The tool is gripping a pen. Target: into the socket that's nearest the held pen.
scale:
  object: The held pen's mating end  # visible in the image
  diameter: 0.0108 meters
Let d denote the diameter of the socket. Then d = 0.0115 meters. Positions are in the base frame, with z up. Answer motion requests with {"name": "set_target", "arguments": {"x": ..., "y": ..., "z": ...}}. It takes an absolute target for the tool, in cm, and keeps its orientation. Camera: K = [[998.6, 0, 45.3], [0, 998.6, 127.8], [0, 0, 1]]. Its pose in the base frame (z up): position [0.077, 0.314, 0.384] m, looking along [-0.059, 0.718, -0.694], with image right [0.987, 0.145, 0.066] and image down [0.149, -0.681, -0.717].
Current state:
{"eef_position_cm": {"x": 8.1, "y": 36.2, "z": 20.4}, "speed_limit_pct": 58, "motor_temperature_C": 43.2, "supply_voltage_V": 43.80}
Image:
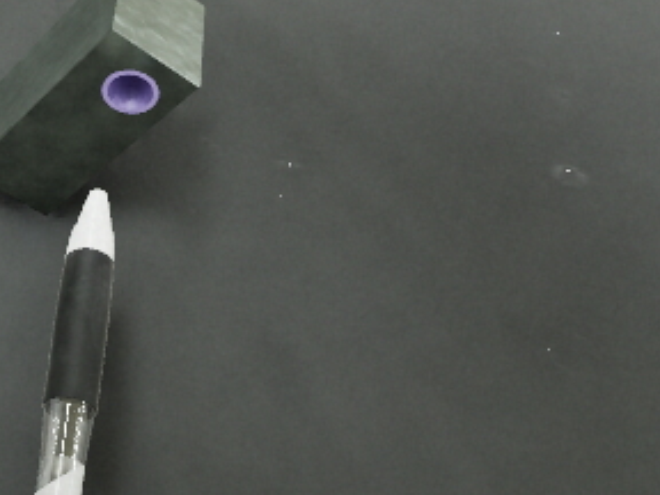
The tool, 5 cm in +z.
{"name": "set_target", "arguments": {"x": 8.1, "y": 36.2, "z": 25.4}}
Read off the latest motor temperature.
43.2 C
